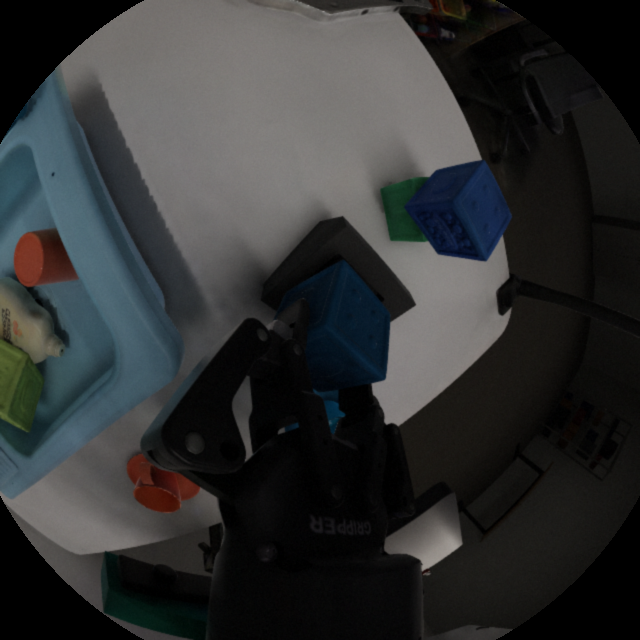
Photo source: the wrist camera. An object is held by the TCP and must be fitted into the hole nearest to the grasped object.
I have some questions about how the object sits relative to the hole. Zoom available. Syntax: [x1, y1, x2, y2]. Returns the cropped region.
[240, 220, 480, 460]
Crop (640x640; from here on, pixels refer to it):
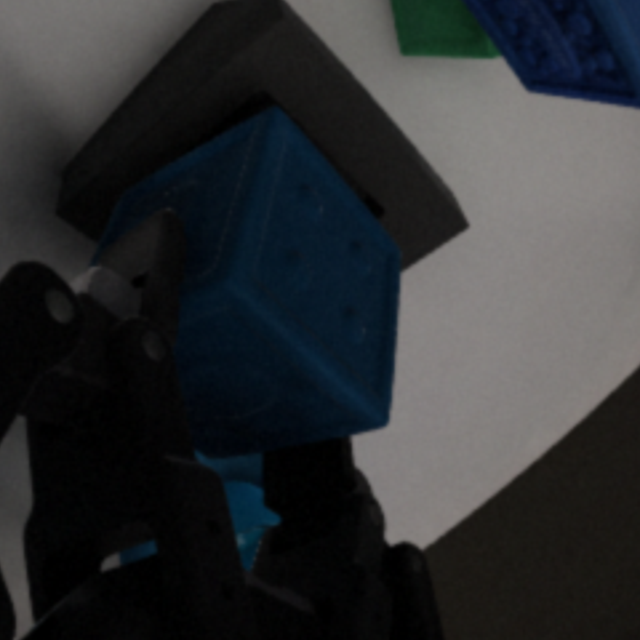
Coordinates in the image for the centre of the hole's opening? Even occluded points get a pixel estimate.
(253, 211)
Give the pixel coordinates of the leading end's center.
(261, 218)
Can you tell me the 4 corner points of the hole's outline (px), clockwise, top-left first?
(113, 211), (262, 86), (387, 212), (245, 308)
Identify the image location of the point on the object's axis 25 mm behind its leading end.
(242, 290)
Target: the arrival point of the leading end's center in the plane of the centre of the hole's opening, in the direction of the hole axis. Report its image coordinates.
(257, 190)
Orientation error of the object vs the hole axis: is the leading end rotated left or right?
Right
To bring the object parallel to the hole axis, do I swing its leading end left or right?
Left
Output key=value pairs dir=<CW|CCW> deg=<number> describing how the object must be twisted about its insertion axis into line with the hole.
dir=CCW deg=2
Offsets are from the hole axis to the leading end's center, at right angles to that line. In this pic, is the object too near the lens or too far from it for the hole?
Too near
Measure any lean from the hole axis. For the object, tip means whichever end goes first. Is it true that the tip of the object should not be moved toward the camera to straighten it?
Yes
